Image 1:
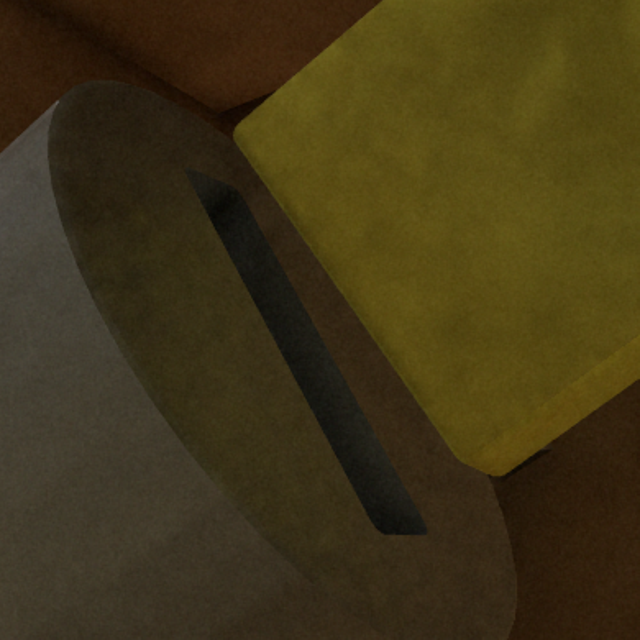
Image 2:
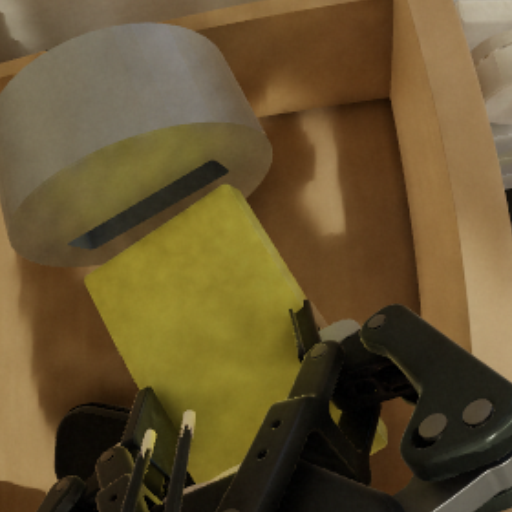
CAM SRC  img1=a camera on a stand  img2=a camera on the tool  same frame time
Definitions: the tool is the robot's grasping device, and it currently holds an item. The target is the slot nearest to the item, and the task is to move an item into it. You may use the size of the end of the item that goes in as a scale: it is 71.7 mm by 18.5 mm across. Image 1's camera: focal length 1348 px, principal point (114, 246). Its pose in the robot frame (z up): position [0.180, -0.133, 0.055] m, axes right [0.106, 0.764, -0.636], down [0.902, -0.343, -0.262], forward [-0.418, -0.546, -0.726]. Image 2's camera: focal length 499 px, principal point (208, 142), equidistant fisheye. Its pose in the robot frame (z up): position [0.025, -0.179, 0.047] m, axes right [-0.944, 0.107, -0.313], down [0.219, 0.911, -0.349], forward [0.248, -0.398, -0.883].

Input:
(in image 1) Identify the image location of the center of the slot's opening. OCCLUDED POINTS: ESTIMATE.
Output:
(300, 341)
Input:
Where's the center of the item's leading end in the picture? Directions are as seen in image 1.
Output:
(352, 298)
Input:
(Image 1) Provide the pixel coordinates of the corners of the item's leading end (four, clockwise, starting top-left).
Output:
(223, 130), (267, 164), (496, 484), (460, 467)
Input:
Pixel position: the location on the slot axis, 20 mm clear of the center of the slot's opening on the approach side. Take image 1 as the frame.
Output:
(394, 271)
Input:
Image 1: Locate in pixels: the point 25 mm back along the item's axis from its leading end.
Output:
(476, 200)
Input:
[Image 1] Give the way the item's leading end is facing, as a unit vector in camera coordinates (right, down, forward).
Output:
[-0.74, 0.63, 0.25]
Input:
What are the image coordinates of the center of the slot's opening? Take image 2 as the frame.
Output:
(146, 209)
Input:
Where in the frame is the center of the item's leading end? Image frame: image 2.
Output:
(158, 233)
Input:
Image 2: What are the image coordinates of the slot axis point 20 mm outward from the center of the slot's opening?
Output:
(163, 253)
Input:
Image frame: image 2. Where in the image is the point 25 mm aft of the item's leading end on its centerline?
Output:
(188, 288)
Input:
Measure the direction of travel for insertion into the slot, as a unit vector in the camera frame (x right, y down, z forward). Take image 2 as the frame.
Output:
[-0.38, -0.81, 0.45]
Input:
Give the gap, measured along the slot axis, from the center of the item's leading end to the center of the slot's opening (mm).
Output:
11.5 mm
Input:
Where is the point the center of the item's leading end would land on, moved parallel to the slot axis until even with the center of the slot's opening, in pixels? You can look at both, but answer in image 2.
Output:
(148, 208)
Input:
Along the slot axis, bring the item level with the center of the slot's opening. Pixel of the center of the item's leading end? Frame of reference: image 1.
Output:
(299, 338)
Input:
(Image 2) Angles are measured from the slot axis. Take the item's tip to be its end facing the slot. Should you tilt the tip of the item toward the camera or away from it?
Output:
away
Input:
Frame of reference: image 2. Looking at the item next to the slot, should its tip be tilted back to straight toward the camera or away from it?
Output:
Its tip should be tilted back away from the camera.
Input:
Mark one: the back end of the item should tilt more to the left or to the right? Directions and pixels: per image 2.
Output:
left
